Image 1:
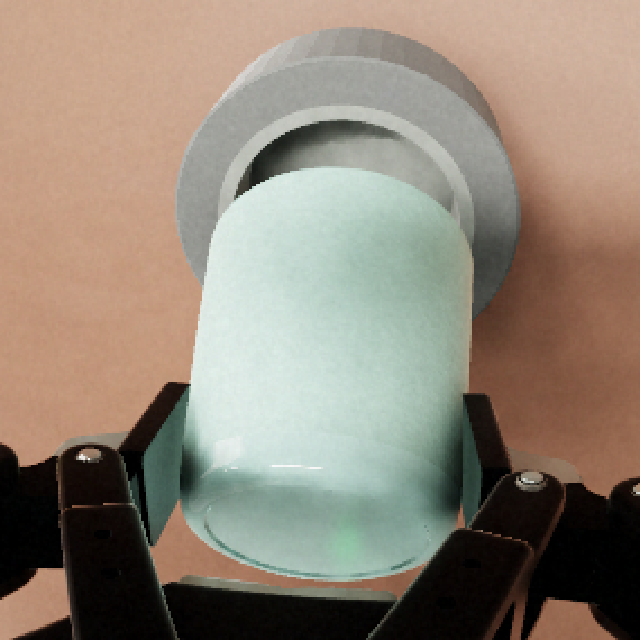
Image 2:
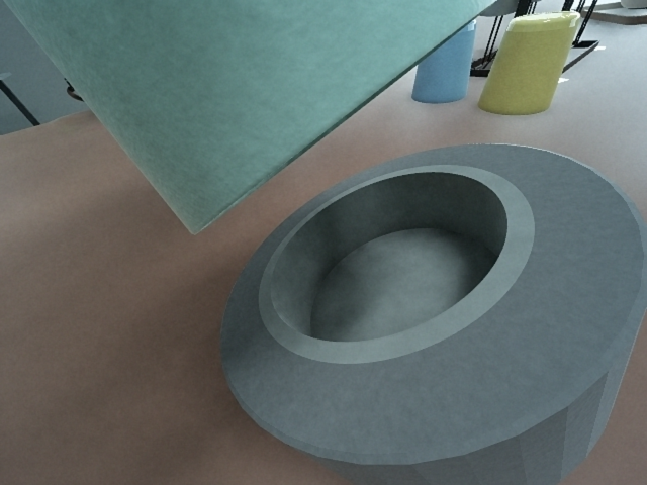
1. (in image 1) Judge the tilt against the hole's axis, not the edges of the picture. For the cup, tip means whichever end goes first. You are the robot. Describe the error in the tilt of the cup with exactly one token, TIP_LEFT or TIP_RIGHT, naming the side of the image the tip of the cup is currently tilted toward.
TIP_LEFT
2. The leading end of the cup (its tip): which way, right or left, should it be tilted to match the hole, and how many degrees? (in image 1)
Right, 3°
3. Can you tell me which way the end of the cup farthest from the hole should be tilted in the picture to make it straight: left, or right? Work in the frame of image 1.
Left
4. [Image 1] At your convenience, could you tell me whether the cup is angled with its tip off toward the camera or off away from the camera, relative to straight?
Toward
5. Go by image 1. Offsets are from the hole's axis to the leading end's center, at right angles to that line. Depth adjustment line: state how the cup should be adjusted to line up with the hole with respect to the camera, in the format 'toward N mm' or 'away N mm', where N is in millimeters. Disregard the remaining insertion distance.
away 4 mm
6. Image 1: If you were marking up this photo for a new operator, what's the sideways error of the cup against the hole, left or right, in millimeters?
Right, 1 mm
